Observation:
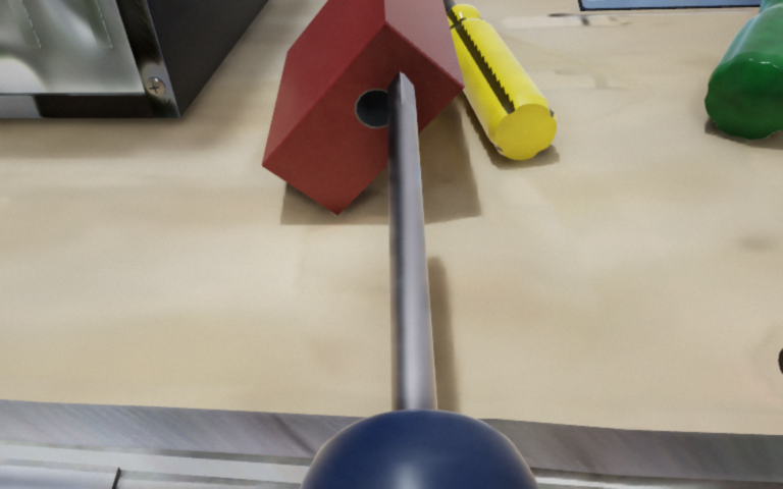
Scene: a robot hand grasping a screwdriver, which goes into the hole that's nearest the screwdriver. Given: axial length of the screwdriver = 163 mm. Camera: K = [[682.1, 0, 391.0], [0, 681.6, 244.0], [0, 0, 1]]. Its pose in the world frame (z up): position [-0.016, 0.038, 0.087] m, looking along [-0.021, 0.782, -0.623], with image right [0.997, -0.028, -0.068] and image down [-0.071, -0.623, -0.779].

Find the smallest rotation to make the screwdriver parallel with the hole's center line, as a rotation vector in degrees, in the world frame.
[-4, 0, 1]
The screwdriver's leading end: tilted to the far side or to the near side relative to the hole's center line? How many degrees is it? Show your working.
Leading end at [400, 73]
50 mm back along its center line: [407, 280]
If it were straight, that would be at [416, 259]
The difference has a component of 22.0 px to the far side
At about 6.5 px/mm, that's 22.0 / 6.5 = 3.4 mm
Its rear end leans asin(3.4 / 50) = 4° that way, so its leading end points to the near side
So: Near side, 4 degrees
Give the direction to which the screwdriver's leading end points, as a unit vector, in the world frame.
[0.02, 1.00, 0.07]
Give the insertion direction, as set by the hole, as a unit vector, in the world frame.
[0.00, 1.00, 0.00]
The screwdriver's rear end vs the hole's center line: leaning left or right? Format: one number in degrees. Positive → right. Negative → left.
-1
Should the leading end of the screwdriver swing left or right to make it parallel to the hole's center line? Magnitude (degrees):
Left, 1 degree
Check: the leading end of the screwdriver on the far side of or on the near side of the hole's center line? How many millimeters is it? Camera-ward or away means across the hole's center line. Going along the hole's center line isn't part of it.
Near side, 11.9 mm
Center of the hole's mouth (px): [376, 108]
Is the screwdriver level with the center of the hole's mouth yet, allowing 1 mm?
No
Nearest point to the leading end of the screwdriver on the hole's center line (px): [377, 135]
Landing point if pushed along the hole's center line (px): [398, 49]
